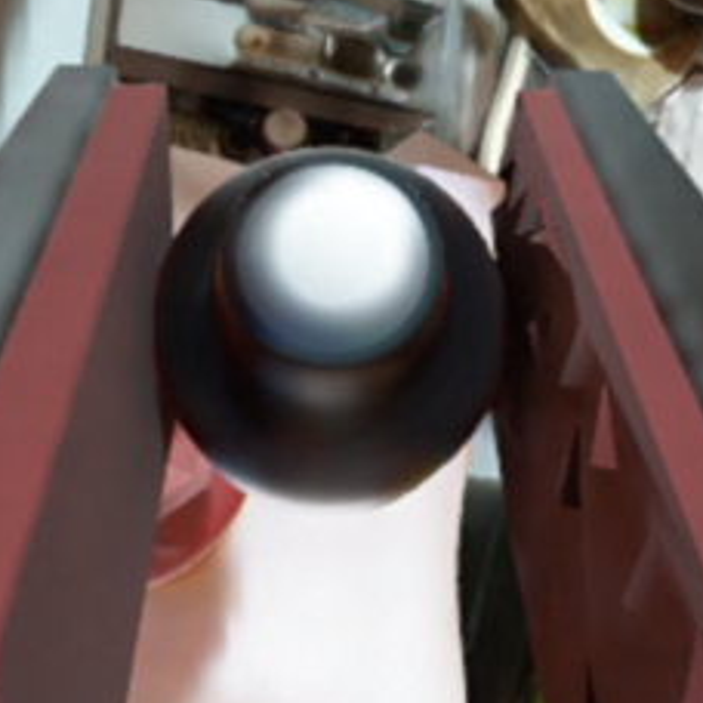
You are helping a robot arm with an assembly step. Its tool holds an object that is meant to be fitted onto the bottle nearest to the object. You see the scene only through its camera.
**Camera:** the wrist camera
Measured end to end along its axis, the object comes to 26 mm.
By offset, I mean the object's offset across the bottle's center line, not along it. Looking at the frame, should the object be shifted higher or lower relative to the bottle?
Lower
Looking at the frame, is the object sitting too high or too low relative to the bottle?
Too high
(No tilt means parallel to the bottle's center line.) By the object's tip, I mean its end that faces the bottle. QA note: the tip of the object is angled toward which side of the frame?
Right
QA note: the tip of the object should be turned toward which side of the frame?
Left
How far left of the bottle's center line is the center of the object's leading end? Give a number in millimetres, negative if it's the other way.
-5.4
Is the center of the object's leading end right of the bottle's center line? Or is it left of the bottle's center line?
right
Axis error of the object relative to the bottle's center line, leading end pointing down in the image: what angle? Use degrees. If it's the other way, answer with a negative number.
9
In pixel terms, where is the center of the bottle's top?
(139, 438)
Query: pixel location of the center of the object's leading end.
(325, 359)
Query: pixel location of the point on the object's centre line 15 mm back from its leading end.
(328, 315)
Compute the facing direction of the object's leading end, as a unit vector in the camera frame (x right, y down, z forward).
[0.03, 0.27, 0.96]
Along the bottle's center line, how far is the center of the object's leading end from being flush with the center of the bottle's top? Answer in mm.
Can't tell exactly from nearly end-on: roughly 32 to 44 mm. A side view would settle it.
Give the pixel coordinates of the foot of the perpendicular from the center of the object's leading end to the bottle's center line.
(241, 474)
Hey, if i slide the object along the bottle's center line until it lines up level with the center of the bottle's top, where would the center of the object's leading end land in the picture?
(200, 359)
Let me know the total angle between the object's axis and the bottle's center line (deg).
20
